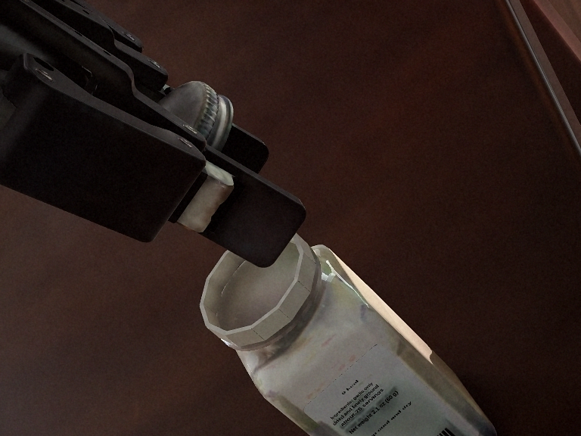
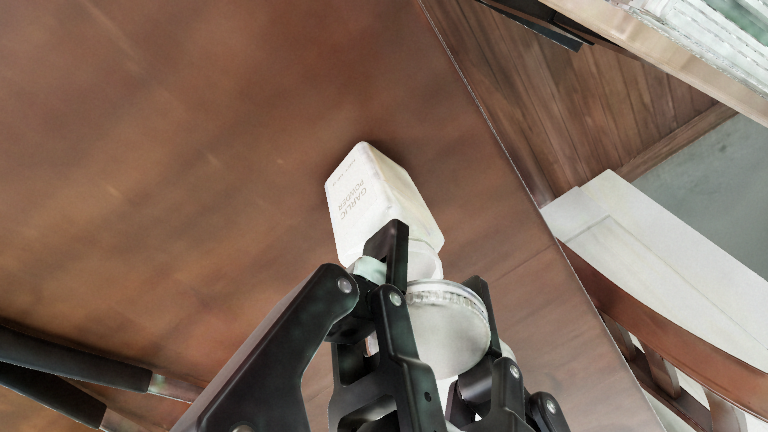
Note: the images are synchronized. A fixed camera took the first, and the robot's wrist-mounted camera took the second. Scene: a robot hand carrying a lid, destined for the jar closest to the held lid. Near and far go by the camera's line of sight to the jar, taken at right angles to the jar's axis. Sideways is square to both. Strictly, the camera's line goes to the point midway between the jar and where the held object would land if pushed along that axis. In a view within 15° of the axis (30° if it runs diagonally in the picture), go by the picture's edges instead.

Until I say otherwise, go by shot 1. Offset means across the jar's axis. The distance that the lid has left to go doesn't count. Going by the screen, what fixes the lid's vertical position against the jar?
Bring it lower
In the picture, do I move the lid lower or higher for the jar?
Move it lower in the picture.
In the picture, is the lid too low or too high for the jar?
It's too high in the picture.
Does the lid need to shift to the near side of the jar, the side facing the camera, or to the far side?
near
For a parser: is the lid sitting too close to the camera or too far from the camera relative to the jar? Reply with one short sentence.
It is too far from the camera.
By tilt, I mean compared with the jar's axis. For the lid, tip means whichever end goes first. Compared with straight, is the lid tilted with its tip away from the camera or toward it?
It's tilted with its tip toward the camera.
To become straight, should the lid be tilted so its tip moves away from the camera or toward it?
It should be tilted so its tip moves away from the camera.
